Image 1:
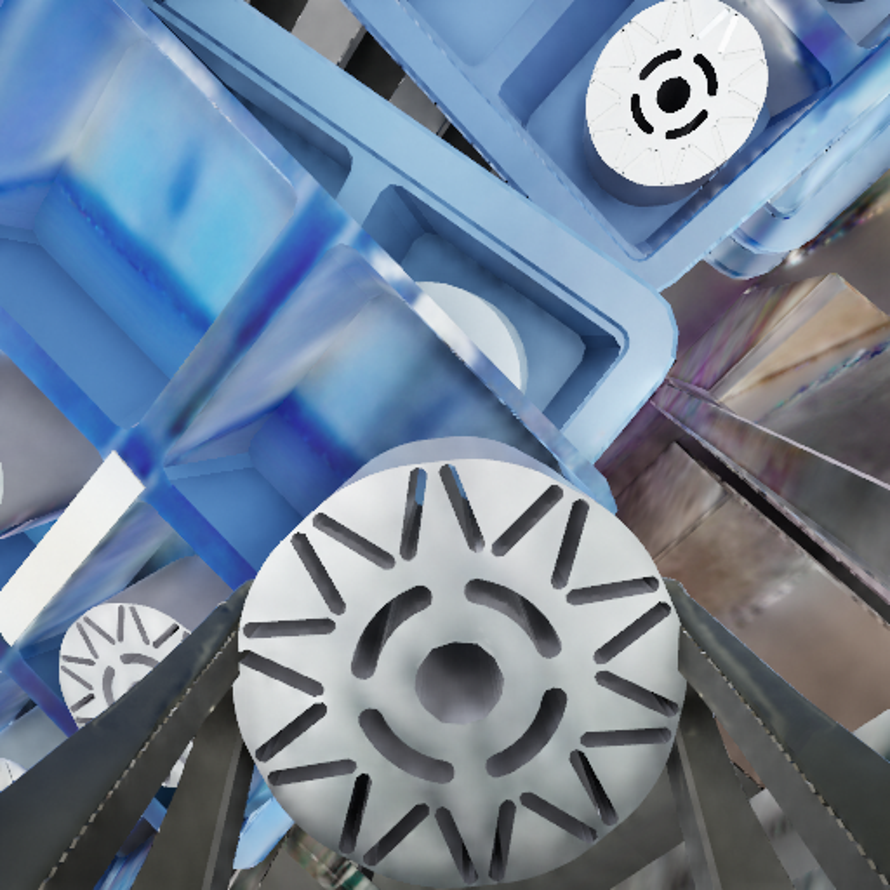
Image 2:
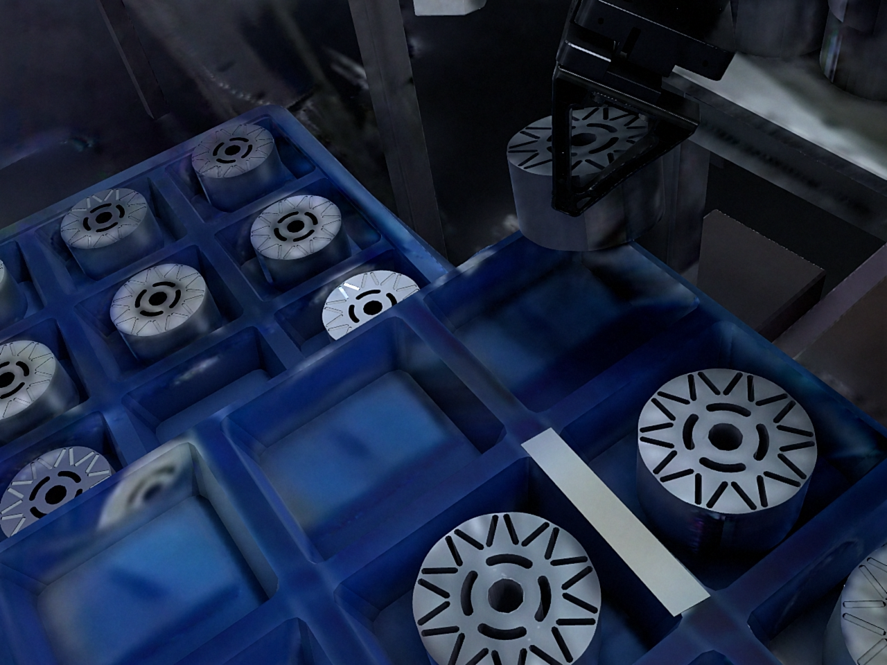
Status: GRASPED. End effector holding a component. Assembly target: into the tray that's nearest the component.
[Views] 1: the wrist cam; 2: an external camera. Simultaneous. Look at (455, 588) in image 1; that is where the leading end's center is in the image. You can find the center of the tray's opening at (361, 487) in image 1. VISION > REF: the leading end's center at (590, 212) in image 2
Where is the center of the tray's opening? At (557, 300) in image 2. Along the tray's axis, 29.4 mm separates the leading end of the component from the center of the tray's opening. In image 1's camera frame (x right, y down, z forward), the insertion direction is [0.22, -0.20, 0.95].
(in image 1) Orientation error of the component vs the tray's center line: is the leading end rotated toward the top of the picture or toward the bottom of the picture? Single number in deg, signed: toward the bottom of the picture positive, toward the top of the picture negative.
6
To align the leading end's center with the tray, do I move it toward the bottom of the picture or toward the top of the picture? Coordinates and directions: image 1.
up
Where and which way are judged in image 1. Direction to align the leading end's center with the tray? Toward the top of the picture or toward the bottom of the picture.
up
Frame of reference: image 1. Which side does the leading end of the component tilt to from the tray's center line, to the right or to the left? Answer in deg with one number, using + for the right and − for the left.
-13
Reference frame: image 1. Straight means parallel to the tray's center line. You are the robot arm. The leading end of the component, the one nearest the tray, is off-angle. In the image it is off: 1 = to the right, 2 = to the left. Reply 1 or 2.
2
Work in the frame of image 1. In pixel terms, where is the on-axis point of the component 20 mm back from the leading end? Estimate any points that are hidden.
(456, 626)
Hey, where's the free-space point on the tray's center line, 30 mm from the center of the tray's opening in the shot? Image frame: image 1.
(316, 521)
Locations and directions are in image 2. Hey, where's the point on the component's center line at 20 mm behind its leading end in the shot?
(586, 177)
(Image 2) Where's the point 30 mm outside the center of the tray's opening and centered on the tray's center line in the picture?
(554, 259)
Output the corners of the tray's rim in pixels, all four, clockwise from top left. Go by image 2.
(417, 299), (575, 203), (706, 302), (536, 418)
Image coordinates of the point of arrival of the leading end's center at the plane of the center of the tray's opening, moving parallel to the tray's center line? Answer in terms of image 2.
(591, 252)
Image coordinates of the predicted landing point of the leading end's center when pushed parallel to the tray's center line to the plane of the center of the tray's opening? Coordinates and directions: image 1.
(475, 542)
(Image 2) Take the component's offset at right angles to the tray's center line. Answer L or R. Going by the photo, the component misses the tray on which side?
R
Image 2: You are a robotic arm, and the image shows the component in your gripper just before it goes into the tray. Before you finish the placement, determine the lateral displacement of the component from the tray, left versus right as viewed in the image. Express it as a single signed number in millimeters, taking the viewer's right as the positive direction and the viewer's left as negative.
+18.9 mm
